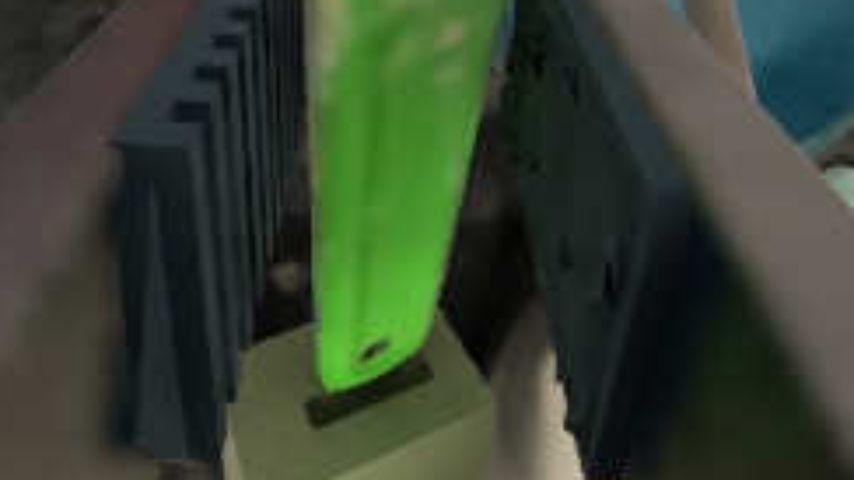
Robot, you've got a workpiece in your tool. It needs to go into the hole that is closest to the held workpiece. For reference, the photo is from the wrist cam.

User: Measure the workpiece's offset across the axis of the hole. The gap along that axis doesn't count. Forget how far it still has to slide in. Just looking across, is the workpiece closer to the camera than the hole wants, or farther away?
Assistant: farther away
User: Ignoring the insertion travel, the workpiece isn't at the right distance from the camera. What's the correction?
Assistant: Bring it closer to the camera.
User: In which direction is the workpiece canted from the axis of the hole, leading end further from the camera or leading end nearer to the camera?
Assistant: further
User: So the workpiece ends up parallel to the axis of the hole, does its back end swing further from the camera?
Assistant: yes
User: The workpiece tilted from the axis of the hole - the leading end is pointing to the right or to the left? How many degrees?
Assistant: left, 2°
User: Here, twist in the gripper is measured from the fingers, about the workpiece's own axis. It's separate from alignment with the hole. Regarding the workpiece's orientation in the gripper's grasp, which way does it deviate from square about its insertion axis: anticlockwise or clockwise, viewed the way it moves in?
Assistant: Anticlockwise
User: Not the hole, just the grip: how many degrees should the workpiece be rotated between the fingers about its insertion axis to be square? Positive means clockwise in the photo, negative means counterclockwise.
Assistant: 29°
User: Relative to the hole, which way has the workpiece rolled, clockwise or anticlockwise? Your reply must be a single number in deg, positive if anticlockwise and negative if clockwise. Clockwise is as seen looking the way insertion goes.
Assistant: 2
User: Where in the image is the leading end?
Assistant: x=373, y=368
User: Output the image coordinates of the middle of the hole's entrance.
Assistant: x=370, y=390
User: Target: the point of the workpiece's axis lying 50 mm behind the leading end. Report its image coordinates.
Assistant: x=392, y=200
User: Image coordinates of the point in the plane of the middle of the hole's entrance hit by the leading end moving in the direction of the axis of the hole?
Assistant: x=373, y=379
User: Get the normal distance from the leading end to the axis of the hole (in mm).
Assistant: 2.0 mm
